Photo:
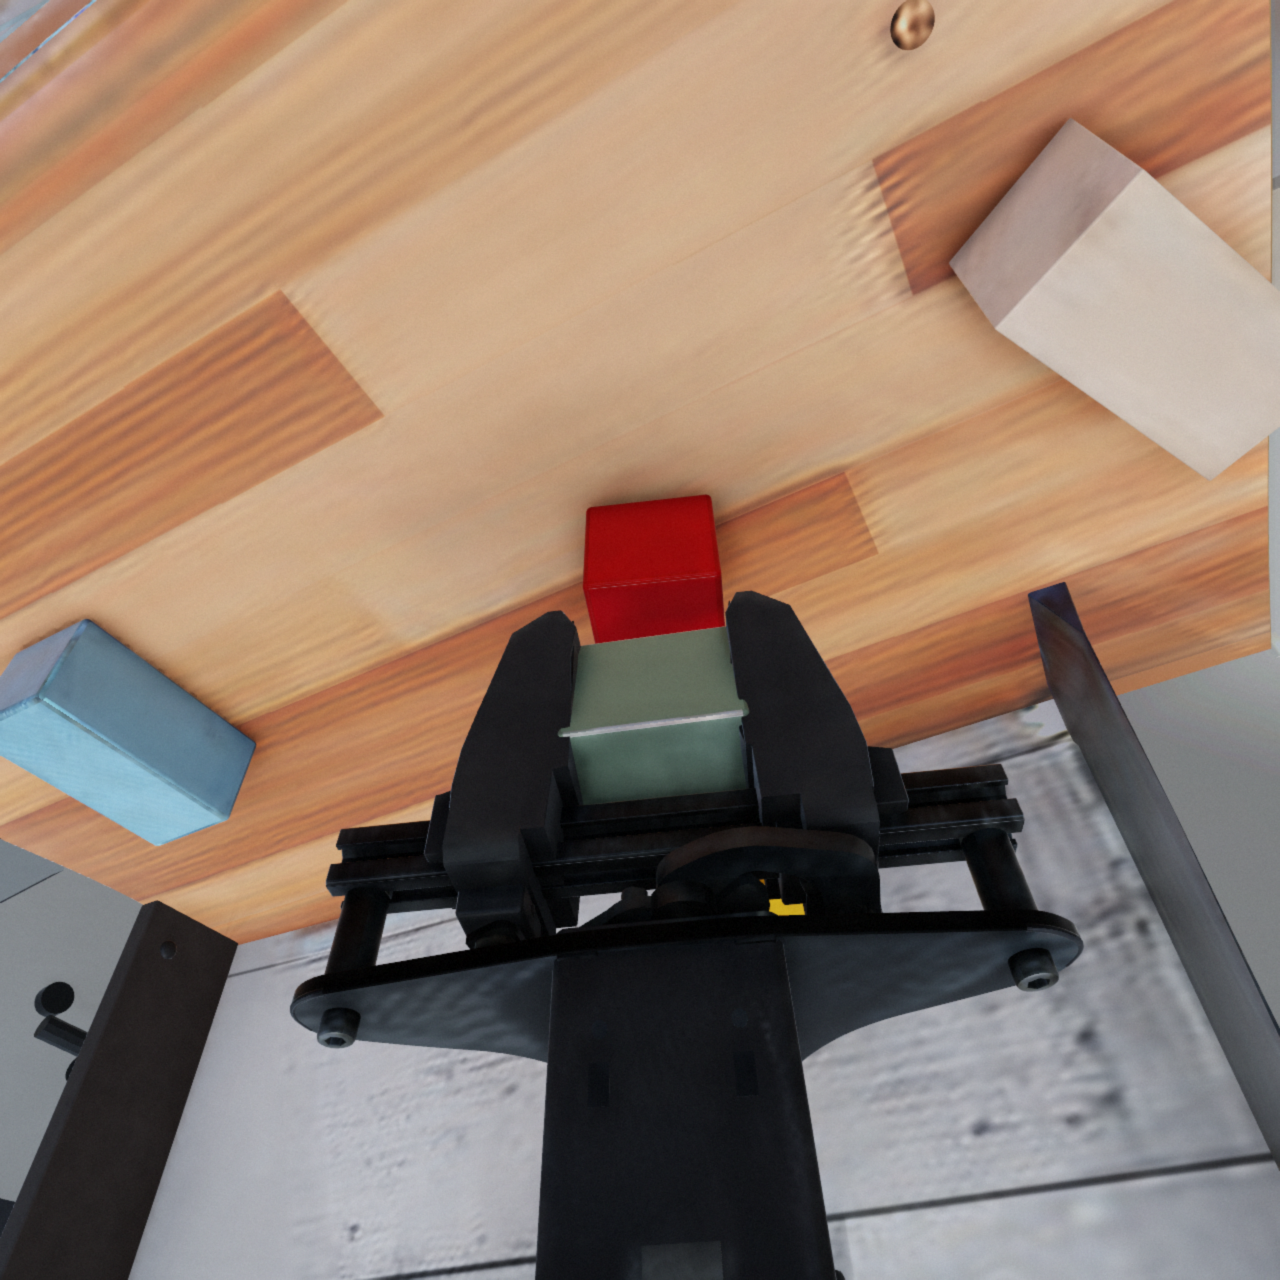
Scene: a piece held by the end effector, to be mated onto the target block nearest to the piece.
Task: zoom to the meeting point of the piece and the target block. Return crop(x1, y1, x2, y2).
crop(350, 330, 980, 960)
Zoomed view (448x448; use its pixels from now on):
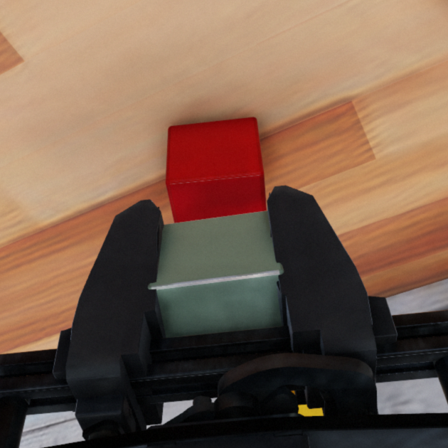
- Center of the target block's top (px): [219, 213]
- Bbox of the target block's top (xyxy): [164, 172, 269, 249]
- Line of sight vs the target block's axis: 44 deg
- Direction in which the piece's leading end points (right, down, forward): [0.00, -0.48, 0.88]
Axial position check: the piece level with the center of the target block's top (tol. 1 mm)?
No
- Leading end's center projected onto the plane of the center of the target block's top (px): [217, 183]
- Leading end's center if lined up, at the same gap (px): [223, 294]
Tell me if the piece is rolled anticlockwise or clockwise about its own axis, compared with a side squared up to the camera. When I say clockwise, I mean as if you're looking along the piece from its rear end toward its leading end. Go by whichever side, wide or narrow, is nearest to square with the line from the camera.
Anticlockwise
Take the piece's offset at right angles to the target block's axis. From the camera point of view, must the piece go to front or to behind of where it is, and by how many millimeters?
To behind, 12 mm
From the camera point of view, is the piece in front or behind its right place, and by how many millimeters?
In front, 12 mm
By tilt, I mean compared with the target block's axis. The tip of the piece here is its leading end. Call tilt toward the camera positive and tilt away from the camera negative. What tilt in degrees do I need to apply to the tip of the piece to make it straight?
+16°
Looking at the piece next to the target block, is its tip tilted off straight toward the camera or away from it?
Its tip is tilted off away from the camera.
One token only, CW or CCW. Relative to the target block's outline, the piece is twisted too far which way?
CCW
